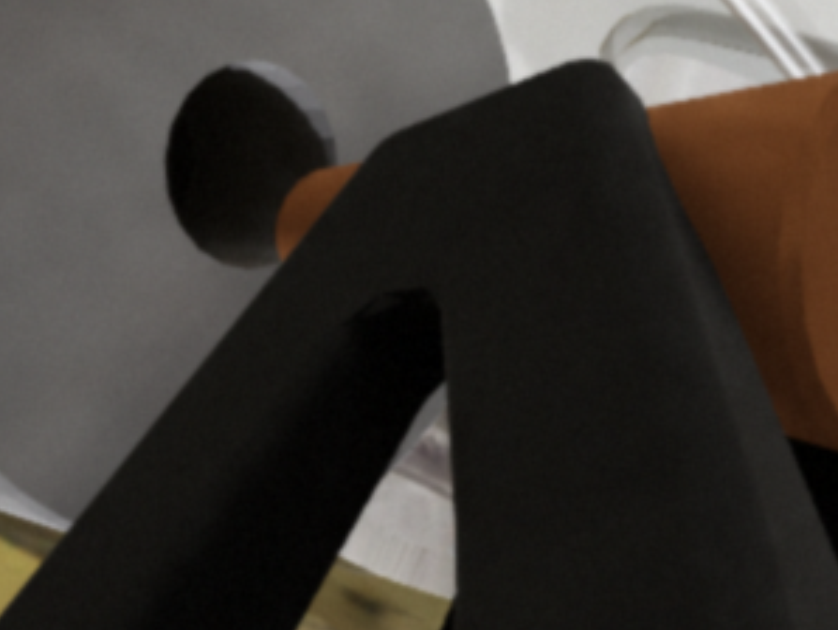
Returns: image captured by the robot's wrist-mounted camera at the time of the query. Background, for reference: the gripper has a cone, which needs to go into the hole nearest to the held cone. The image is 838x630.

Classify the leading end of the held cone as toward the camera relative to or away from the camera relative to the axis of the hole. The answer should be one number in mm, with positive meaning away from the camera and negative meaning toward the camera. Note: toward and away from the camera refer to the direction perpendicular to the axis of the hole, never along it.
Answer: -4
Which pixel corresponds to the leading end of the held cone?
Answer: (315, 231)
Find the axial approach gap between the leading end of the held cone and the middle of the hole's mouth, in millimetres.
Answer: 11
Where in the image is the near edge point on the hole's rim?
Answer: (164, 159)
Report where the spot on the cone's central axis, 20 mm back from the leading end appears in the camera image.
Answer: (558, 243)
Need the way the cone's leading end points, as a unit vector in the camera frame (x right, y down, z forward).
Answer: [-0.75, 0.01, 0.67]
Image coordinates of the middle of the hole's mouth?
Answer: (255, 164)
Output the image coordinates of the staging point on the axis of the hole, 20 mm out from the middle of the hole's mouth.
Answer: (458, 168)
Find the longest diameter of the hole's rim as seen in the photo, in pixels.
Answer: 208
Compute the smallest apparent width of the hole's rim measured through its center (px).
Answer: 170
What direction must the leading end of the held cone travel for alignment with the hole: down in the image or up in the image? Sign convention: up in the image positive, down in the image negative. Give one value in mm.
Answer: +4
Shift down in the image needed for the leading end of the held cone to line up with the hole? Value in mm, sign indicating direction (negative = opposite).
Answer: -4
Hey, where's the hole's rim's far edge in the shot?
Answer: (337, 169)
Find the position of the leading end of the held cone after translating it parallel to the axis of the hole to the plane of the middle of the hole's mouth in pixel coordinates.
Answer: (208, 224)
